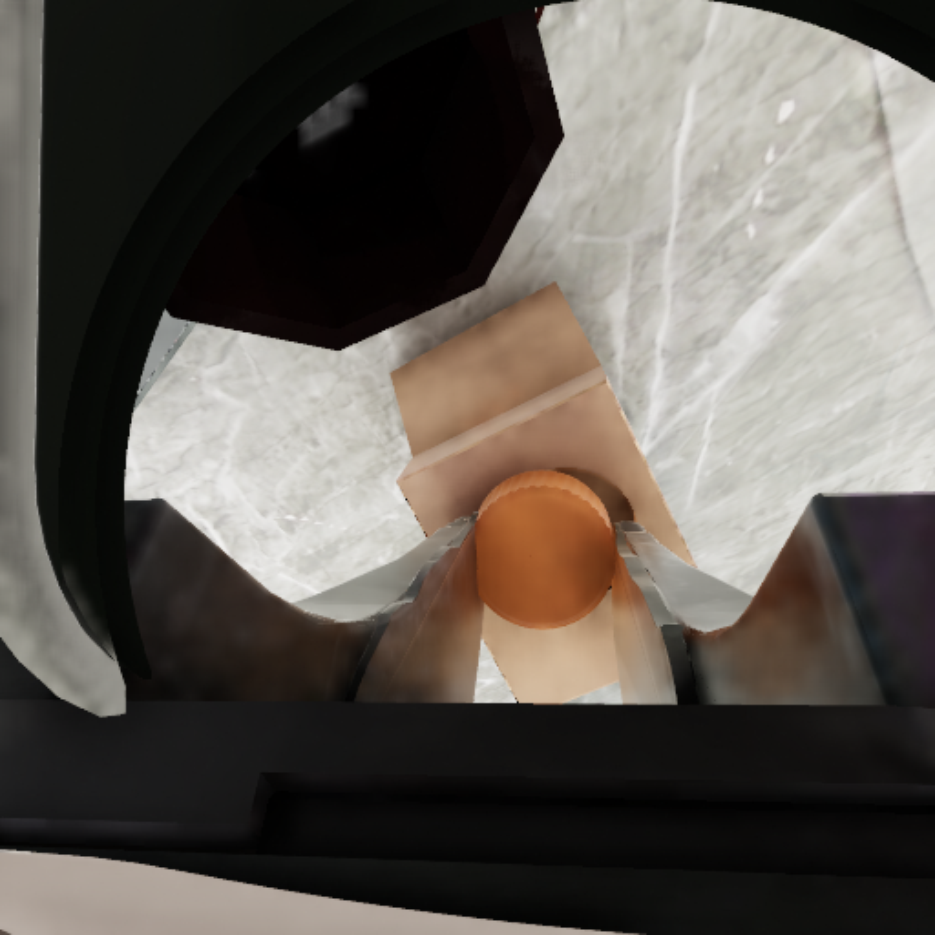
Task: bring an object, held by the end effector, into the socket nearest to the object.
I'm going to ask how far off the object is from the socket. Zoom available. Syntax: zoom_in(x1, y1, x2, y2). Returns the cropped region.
zoom_in(400, 360, 780, 740)
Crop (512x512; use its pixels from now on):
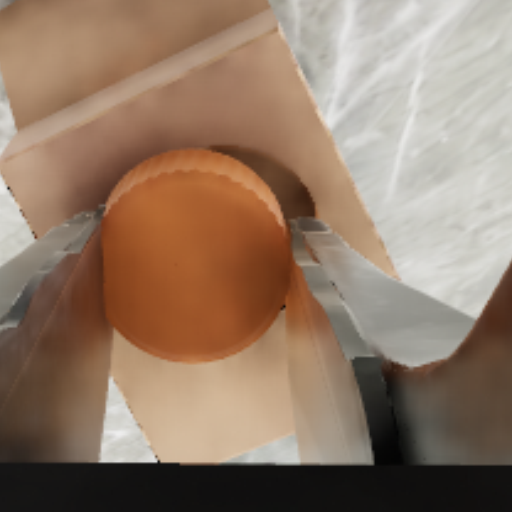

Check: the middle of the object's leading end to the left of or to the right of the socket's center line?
left

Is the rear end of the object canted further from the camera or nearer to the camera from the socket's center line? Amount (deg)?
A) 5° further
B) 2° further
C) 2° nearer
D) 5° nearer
D

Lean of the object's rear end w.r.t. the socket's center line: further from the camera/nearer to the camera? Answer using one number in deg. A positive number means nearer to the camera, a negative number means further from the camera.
+5
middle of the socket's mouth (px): (223,238)
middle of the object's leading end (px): (191,241)
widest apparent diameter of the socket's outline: 194 px
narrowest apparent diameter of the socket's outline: 181 px
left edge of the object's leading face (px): (98,239)
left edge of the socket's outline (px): (127,236)
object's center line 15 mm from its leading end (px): (189,269)
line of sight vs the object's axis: 15°
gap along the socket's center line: 2 mm
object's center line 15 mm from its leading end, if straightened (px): (189,279)
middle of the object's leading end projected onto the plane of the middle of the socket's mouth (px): (191,237)
